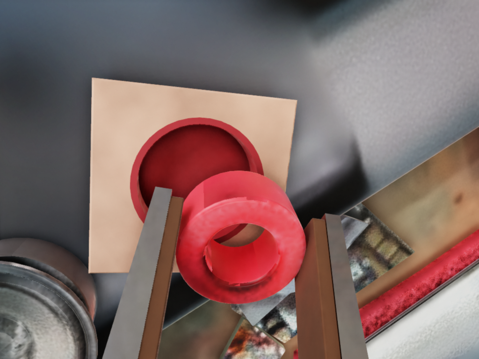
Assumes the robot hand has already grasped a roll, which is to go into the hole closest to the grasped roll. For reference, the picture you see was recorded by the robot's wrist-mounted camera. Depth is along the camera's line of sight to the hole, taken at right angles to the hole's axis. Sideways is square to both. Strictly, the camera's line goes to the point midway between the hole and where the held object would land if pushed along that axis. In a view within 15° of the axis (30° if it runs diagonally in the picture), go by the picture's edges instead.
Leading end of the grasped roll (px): (236, 221)
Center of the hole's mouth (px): (199, 185)
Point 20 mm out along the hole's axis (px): (209, 205)
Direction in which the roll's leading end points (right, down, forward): [-0.10, -0.42, 0.90]
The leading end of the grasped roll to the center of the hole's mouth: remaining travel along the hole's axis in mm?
Unclear when looking along the axis: probably 0 to 11 mm. A look from the side would settle it.
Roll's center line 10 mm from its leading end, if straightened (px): (244, 234)
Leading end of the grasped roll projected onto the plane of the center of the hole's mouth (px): (230, 212)
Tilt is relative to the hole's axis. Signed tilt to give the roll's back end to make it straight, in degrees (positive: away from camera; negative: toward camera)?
-8°
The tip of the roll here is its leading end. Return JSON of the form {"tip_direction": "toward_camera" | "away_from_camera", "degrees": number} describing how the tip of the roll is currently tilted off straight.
{"tip_direction": "toward_camera", "degrees": 8}
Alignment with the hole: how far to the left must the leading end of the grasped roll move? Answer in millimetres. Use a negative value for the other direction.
3.7
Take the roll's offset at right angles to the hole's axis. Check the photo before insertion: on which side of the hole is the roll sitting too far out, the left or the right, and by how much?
The right, 3.7 mm
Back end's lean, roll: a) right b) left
b
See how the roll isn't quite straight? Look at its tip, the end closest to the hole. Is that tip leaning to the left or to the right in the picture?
Right
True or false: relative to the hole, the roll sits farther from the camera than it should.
True
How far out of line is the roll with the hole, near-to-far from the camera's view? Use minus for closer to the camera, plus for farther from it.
+11.9 mm
